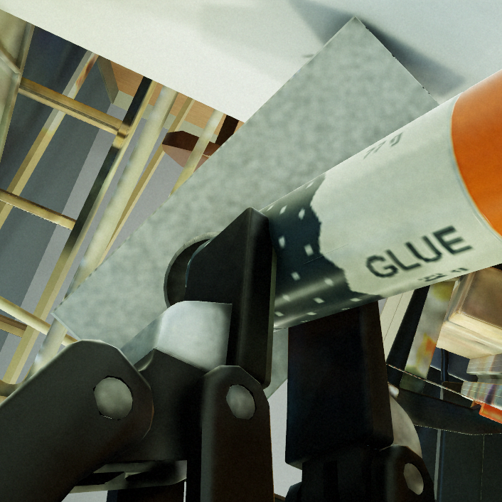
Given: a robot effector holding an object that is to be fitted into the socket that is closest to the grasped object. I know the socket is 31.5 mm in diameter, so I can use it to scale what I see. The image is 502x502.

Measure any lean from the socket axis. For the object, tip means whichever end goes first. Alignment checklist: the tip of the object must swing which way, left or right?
right
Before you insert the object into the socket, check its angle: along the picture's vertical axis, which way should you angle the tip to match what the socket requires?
Up
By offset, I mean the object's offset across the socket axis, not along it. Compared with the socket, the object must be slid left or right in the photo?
Left
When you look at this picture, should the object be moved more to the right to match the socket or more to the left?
left
